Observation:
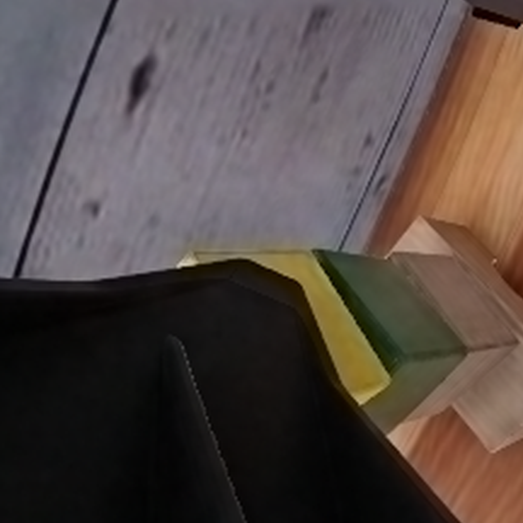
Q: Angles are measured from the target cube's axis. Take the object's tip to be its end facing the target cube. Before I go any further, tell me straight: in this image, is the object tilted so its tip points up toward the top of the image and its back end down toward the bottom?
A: Yes
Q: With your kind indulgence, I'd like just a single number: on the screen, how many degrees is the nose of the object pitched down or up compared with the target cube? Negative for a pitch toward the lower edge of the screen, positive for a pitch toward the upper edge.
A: +5°
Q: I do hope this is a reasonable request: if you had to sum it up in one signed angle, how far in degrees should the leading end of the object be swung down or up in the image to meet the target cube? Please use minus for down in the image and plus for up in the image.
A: -5°
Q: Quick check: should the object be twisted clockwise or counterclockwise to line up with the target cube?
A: counterclockwise
